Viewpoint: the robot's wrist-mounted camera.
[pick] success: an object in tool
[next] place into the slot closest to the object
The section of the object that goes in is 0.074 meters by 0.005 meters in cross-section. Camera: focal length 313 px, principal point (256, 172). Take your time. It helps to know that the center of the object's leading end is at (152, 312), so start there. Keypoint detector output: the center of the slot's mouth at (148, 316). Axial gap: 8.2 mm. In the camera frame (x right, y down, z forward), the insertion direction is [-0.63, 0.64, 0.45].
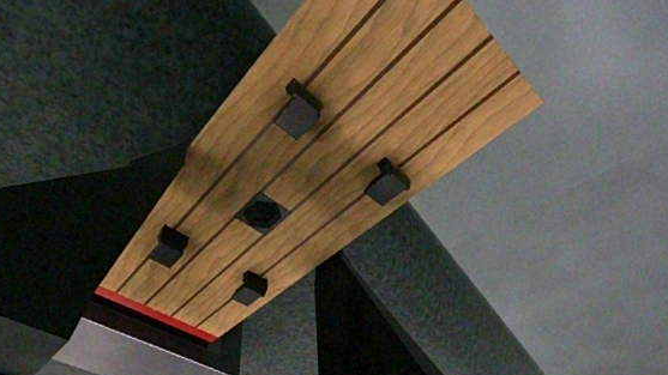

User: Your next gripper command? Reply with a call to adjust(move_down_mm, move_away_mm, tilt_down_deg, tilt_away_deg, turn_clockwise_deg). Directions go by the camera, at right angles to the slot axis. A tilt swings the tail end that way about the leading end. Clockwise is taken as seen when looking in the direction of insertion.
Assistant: adjust(0.0, 2.4, 1, -1, 0)

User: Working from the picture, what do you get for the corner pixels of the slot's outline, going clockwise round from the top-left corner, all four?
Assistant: (81, 279), (209, 335), (207, 348), (73, 293)

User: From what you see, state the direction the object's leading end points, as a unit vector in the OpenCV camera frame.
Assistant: [-0.63, 0.64, 0.43]

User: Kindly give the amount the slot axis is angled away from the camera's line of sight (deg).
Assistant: 34

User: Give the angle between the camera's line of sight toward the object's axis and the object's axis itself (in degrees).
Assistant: 36

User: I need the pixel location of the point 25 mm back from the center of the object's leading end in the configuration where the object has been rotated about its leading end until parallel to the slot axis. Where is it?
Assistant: (177, 289)

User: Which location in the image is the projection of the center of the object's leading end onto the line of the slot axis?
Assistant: (155, 309)

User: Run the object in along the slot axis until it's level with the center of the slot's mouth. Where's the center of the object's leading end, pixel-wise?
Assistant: (144, 319)
